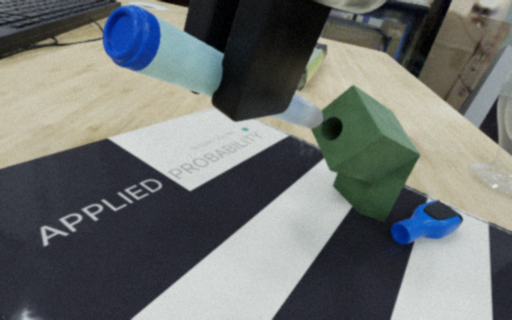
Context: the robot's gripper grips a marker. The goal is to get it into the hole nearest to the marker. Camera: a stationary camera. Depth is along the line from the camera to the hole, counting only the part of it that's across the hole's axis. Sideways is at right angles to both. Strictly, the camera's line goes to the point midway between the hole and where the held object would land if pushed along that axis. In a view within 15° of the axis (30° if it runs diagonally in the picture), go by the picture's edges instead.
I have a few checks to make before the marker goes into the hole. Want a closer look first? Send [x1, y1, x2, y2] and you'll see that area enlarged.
[210, 10, 370, 170]
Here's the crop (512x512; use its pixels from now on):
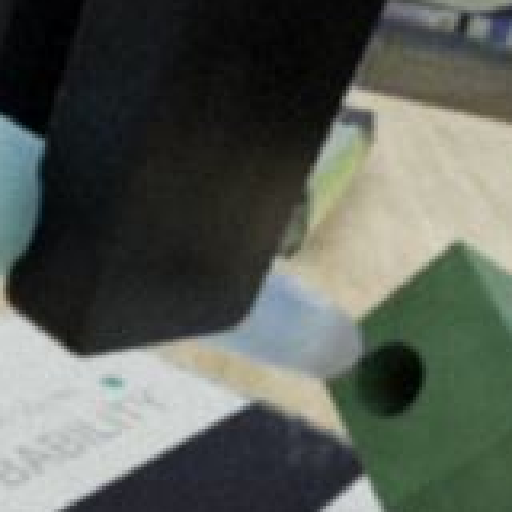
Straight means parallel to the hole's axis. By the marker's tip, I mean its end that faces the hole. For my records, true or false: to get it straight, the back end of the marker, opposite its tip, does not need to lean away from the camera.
False
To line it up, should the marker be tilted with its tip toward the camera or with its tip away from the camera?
Tilt it 19° with its tip toward the camera.
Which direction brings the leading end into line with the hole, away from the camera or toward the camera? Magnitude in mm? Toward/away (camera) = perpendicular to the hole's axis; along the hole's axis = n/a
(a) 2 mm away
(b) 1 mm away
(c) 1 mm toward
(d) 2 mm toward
a
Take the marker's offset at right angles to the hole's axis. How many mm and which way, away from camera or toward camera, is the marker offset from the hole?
2 mm toward the camera.
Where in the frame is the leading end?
x=359, y=358
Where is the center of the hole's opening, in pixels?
x=389, y=380
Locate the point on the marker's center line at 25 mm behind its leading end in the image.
x=287, y=326
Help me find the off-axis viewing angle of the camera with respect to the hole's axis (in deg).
36
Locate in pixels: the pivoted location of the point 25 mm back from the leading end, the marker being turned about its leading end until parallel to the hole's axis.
x=234, y=300
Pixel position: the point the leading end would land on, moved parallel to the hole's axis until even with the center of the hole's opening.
x=405, y=379
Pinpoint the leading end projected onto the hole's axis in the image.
x=343, y=359
